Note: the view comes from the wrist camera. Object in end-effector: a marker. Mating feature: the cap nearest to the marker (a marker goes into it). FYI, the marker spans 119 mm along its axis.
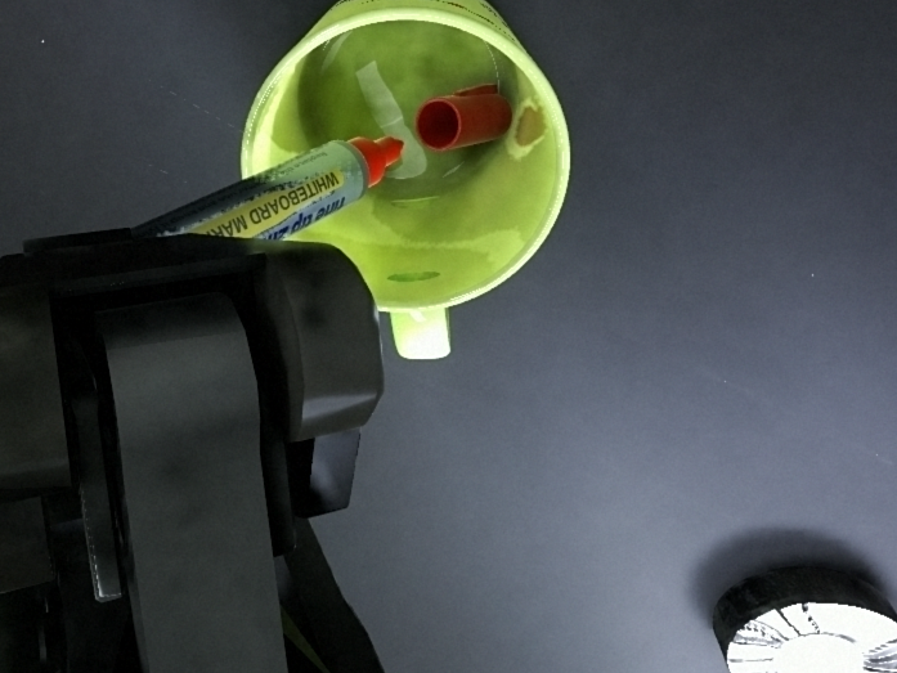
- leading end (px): (402, 142)
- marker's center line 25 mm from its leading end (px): (348, 168)
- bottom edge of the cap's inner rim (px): (440, 147)
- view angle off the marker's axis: 40°
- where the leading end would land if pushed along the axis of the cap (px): (459, 133)
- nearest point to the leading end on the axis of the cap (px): (380, 133)
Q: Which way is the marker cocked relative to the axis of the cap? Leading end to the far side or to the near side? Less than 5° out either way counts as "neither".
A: neither
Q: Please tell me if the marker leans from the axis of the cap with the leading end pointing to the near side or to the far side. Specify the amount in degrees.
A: 2° to the near side
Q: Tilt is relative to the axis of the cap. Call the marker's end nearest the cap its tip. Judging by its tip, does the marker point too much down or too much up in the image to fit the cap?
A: up
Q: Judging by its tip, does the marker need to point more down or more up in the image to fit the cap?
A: down
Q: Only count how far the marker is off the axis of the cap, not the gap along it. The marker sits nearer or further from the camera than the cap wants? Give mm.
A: Nearer, 8 mm.
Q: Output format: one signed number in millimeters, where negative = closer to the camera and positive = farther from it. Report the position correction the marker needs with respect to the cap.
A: 8
